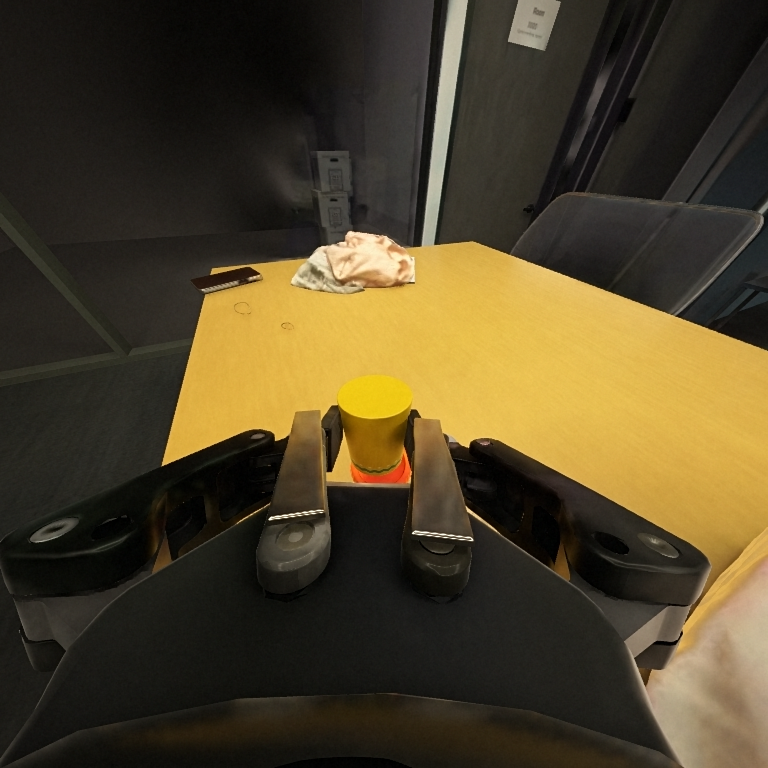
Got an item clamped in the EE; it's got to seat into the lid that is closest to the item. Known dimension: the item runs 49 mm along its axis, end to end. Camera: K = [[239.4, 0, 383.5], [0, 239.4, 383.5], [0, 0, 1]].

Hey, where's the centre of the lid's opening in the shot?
[380, 461]
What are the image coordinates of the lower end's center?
[376, 454]
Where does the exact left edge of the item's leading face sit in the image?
[350, 454]
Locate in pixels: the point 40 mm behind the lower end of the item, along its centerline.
[375, 406]
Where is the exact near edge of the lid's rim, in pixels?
[381, 486]
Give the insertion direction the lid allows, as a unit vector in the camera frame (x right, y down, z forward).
[-0.02, 0.73, 0.69]
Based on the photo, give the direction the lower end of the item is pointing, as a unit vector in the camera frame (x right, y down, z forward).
[0.00, 0.84, 0.54]
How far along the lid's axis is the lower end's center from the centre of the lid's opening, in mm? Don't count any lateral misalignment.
34 mm
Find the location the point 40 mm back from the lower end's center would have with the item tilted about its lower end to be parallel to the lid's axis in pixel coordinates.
[376, 415]
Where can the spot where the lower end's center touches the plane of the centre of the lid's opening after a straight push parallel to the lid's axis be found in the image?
[376, 477]
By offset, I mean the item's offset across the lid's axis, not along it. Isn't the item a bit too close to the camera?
Yes
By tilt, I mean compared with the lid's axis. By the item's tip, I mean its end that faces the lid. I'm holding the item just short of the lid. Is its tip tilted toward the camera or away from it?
Toward the camera.
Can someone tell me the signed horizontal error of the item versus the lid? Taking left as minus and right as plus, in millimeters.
-3 mm
